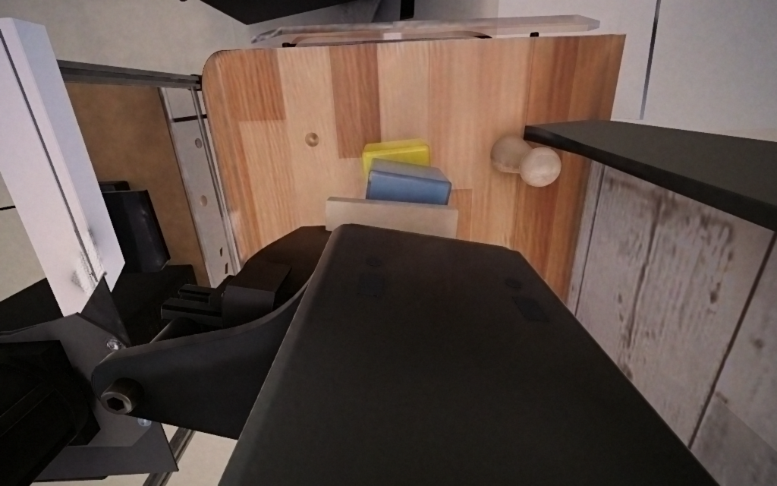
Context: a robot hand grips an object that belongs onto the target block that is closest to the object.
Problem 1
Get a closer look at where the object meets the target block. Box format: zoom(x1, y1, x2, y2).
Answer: zoom(210, 130, 500, 420)
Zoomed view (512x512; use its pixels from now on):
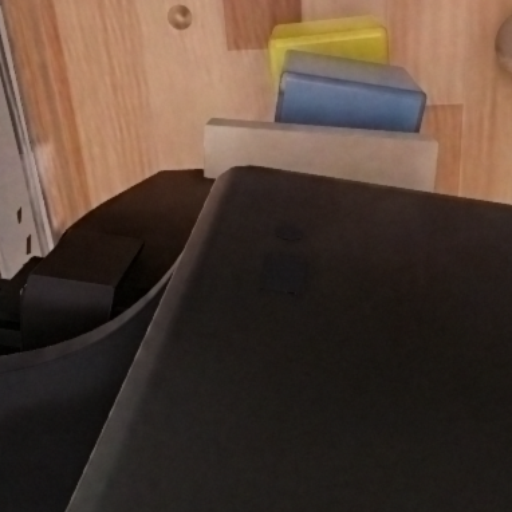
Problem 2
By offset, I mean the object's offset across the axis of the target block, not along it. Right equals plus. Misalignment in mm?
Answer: -3 mm
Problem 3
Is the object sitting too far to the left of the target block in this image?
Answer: Yes
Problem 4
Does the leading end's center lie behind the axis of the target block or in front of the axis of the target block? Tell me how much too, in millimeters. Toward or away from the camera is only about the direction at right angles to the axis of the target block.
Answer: in front, 1 mm
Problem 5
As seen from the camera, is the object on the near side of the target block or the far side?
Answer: near
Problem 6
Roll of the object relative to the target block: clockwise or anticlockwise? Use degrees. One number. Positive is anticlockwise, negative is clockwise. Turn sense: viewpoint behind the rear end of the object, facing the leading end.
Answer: 6.1
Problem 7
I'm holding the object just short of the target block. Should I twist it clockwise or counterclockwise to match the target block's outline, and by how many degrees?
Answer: Clockwise, 6.1 degrees.
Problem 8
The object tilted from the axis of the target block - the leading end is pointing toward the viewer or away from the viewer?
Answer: away
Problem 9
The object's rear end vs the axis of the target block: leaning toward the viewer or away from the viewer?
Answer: toward
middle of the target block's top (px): (329, 222)
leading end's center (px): (316, 231)
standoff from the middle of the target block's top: 5 mm
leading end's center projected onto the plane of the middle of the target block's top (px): (315, 220)
